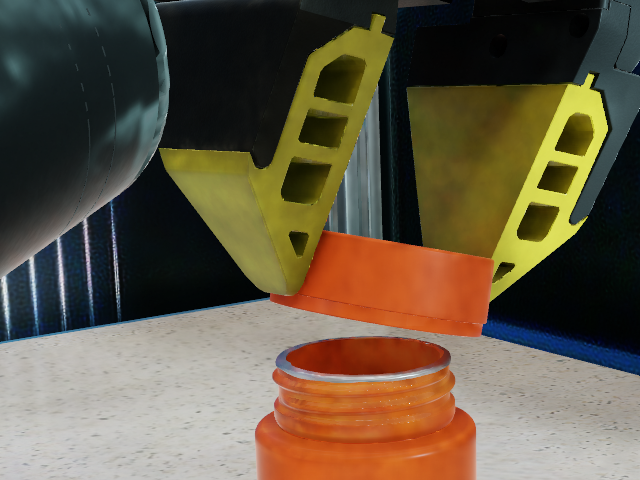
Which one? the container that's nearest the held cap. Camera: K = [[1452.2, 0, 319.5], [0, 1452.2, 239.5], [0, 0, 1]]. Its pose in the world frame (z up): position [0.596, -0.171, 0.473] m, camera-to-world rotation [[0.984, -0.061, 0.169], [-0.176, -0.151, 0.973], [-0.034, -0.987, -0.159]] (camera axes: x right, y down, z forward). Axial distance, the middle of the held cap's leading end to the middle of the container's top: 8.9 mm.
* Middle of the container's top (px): [363, 355]
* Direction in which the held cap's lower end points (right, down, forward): [-0.17, 0.99, 0.00]
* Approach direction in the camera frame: [0.03, 0.99, 0.16]
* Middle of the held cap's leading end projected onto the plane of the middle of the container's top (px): [375, 355]
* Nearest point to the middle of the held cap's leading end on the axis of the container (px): [362, 318]
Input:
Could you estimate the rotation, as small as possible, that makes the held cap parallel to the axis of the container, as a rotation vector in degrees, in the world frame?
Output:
[7, -13, 0]
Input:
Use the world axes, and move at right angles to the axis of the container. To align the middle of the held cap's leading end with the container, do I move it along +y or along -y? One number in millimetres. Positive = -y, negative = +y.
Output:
-1.2
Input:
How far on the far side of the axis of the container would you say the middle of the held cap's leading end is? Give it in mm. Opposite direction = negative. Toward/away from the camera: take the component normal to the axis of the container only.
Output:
-0.6
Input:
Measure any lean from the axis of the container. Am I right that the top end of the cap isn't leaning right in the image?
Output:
No
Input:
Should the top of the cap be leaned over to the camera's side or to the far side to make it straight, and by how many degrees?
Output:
To the camera's side, 9 degrees.
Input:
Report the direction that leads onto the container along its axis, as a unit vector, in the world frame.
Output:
[0.00, 0.00, -1.00]
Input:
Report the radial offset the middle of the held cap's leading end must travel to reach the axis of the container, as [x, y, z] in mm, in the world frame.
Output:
[-2.8, 1.2, 0.0]
